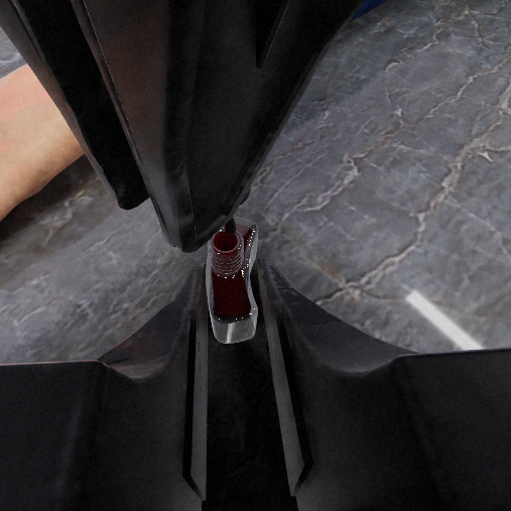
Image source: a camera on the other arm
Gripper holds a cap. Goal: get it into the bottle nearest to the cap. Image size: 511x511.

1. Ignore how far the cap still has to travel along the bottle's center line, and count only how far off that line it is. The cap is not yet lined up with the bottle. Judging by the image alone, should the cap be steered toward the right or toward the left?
Toward the left

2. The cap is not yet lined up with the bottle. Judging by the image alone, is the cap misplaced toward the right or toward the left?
Toward the right

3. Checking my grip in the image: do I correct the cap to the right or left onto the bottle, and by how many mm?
Left, 2.1 mm

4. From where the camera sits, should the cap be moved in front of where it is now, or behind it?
in front

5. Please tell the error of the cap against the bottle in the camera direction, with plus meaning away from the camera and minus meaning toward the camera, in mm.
+2.5 mm

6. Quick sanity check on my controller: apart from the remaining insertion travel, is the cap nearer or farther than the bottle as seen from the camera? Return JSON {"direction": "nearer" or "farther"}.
{"direction": "farther"}
